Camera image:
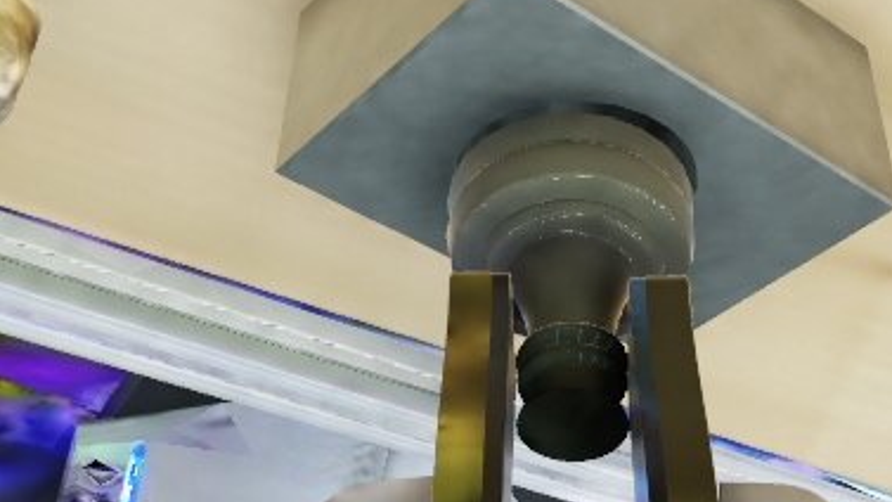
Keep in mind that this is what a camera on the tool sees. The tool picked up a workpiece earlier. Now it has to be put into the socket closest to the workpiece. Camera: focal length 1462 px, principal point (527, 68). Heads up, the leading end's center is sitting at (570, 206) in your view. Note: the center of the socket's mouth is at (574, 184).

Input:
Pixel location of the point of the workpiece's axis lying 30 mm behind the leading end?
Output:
(572, 393)
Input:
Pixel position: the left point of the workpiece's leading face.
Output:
(447, 208)
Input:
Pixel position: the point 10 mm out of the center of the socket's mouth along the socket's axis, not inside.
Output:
(575, 245)
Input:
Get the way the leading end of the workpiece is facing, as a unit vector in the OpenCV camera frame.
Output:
[0.01, -0.61, 0.79]
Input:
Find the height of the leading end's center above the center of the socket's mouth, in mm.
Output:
7.4 mm
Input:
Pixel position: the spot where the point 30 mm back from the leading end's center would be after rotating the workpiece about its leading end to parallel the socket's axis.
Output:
(573, 417)
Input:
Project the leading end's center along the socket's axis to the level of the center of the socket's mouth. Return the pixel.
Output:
(569, 161)
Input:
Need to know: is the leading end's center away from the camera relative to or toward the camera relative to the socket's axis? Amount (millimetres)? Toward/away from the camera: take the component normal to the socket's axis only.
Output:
toward, 4.6 mm
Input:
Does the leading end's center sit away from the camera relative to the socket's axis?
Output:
no
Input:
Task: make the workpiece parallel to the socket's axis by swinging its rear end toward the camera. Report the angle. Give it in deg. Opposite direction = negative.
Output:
-9
